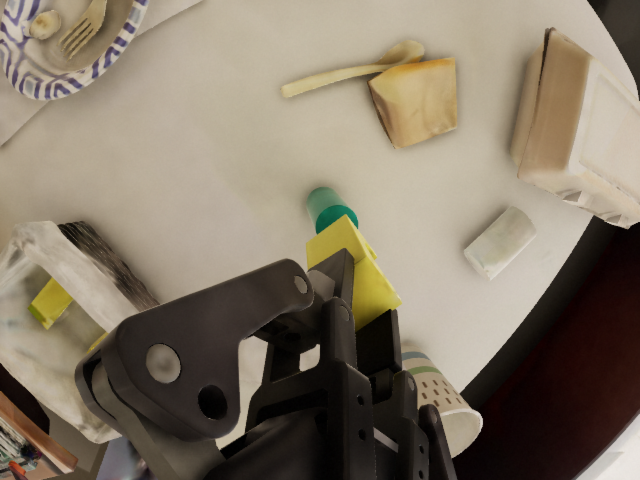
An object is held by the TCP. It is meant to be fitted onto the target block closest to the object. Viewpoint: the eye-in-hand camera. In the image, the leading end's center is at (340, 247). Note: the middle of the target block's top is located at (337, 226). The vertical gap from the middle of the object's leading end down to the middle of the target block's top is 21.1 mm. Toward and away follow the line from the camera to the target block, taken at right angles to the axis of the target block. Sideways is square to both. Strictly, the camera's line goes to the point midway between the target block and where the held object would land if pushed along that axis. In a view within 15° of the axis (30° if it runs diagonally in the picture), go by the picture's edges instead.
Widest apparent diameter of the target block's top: 44 px
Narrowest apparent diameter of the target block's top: 40 px
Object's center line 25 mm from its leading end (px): (346, 265)
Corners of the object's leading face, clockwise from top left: (305, 243), (345, 213), (373, 250), (334, 278)
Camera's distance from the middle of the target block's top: 21.3 cm
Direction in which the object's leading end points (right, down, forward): [-0.07, -0.35, 0.93]
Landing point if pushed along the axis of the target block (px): (333, 235)
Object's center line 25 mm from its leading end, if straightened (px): (349, 264)

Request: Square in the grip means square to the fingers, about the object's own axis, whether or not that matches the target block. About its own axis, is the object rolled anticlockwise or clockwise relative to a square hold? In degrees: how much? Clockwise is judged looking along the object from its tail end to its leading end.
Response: 1° clockwise

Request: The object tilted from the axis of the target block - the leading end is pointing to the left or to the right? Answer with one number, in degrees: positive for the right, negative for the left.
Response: 4

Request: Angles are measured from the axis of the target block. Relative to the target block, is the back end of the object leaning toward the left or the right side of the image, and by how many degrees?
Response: Toward the left side, 4 degrees

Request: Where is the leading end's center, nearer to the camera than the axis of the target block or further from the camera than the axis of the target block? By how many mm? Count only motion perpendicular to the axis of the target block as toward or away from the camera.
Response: 4 mm further

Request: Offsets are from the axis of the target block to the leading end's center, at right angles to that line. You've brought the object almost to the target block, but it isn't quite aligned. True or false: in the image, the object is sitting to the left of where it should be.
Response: True

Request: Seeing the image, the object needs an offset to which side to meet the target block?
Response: The right
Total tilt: 4°
